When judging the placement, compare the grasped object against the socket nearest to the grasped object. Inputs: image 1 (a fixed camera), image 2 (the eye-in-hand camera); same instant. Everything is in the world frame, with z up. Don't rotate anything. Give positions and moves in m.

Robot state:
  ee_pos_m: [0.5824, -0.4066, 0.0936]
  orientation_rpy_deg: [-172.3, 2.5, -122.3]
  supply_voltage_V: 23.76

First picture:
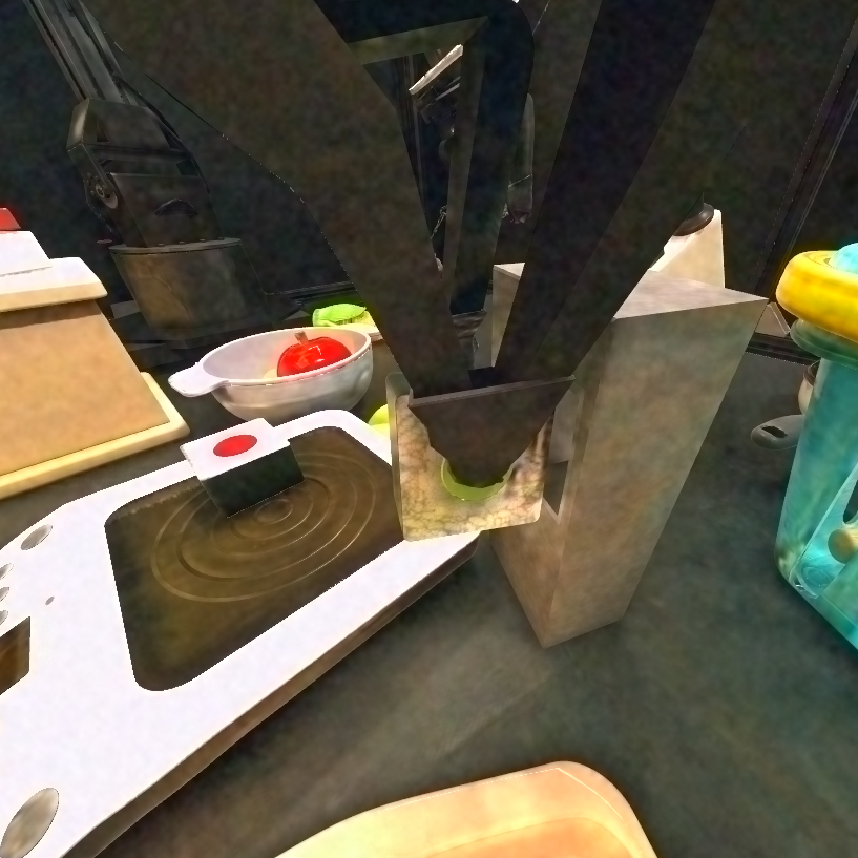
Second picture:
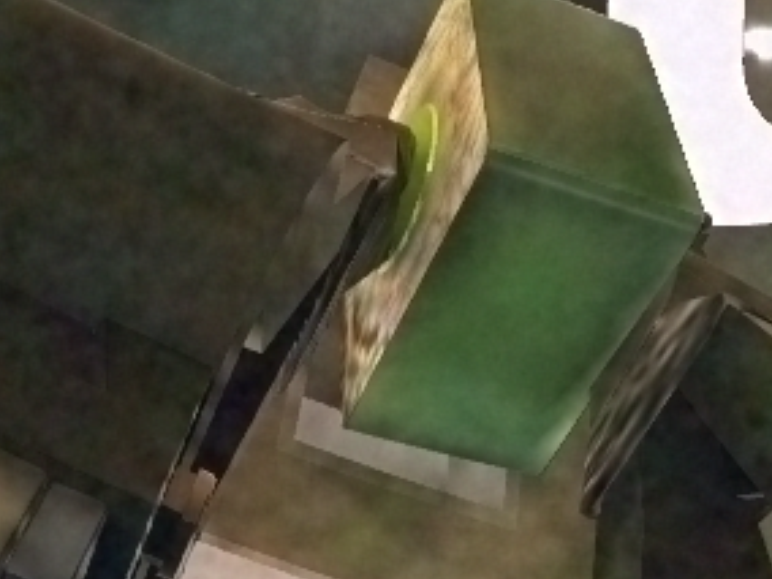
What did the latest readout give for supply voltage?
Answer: 23.76 V

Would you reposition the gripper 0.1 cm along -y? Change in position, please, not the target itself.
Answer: [0.0000, -0.0010, 0.0000]
